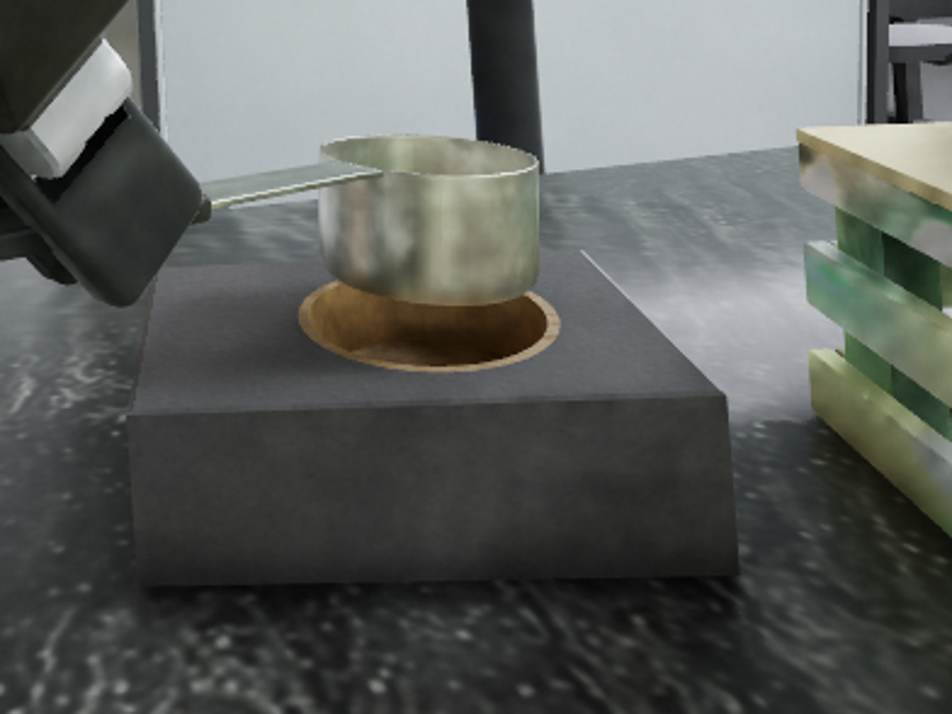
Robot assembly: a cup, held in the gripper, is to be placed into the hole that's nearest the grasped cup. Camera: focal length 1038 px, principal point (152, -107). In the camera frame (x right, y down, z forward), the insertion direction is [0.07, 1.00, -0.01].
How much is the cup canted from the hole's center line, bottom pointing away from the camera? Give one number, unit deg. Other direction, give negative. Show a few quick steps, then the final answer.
Bottom at (426, 274)
20 mm back along its center line: (426, 173)
If it were straight, that would be at (419, 174)
The difference has a component of 1.8 px away from the camera
At about 1.37 px/mm, that's 1.8 / 1.37 = 1.3 mm
Its top leans asin(1.3 / 20) = 4° that way, so its bottom points towards the camera
=> -4
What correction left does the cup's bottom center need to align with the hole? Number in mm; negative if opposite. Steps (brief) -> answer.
Bottom at (426, 274), hole at (425, 314)
Gap along the axis ≈ 7.6 mm
Pushed straight in, it lands at (429, 313)
Its miss has a component of 4.2 px right
Scale that way ≈ 5.2 px/mm
Offset = 4.2 / 5.2 = 0.8 mm
=> +0.8
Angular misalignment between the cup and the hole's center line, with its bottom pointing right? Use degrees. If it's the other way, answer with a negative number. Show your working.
Bottom at (426, 274)
20 mm back along its center line: (426, 173)
If it were straight, that would be at (419, 174)
The difference has a component of 7.1 px right
At about 5.17 px/mm, that's 7.1 / 5.17 = 1.4 mm
Its top leans asin(1.4 / 20) = 4° that way, so its bottom points left
=> -4
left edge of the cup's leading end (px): (322, 266)
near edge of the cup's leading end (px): (429, 309)
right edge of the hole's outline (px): (546, 317)
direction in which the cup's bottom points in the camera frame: [-0.01, 1.00, -0.05]
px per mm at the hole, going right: 5.2
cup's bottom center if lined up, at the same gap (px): (422, 275)
